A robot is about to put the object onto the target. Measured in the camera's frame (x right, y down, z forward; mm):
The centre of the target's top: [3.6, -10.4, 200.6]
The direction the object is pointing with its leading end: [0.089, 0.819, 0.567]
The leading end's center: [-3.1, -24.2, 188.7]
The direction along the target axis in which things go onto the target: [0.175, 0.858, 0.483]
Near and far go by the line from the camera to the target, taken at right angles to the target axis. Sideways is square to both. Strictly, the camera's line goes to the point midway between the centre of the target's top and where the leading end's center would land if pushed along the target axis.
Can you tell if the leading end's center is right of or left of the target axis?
Left
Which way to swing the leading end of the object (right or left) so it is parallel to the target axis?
Right
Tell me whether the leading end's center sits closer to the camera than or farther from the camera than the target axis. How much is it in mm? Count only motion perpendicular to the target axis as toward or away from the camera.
3.3 mm closer
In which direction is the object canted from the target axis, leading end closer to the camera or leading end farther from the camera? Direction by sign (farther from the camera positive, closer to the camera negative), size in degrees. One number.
+6
